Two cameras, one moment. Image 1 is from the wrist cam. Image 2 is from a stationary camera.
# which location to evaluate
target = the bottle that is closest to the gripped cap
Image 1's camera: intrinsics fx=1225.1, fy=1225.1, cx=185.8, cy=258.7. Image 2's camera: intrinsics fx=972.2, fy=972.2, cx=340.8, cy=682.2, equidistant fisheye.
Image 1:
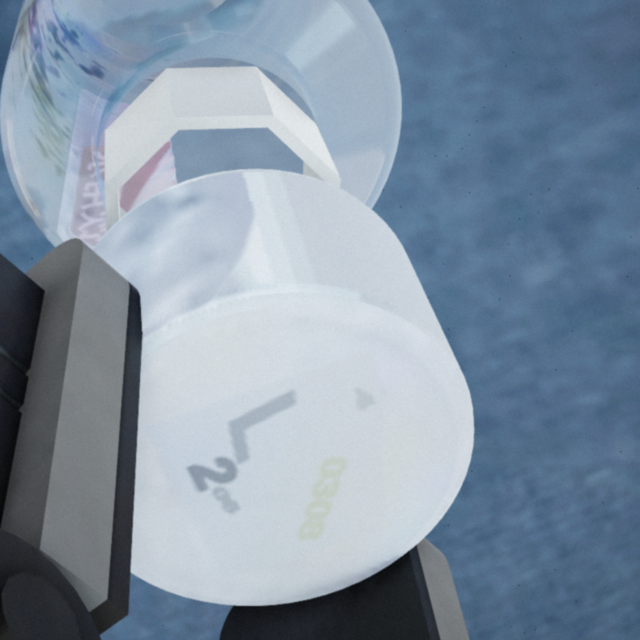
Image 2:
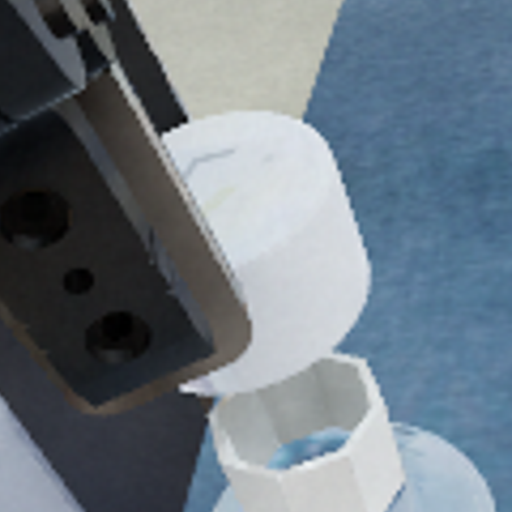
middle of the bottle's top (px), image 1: (224,228)
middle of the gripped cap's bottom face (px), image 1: (240,317)
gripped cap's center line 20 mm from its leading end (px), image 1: (273,457)
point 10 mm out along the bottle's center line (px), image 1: (231,268)
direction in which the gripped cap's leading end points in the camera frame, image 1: [-0.09, -0.52, 0.85]
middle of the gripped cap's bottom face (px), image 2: (252,304)
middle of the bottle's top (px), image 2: (293,409)
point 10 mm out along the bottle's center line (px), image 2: (274,362)
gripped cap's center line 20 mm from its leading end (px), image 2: (199,196)
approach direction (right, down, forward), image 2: [0.24, 0.47, 0.85]
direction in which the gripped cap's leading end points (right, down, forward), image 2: [0.25, 0.36, 0.90]
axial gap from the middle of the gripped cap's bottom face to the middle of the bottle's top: 0.0210 m
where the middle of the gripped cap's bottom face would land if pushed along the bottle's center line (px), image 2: (294,408)
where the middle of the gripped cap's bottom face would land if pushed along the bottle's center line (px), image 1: (224,226)
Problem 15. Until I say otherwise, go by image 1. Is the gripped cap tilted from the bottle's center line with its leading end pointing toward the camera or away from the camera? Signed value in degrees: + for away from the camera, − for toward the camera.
-6
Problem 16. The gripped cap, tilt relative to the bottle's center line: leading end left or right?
left
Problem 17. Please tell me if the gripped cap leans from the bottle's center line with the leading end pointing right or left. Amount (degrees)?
left, 2°
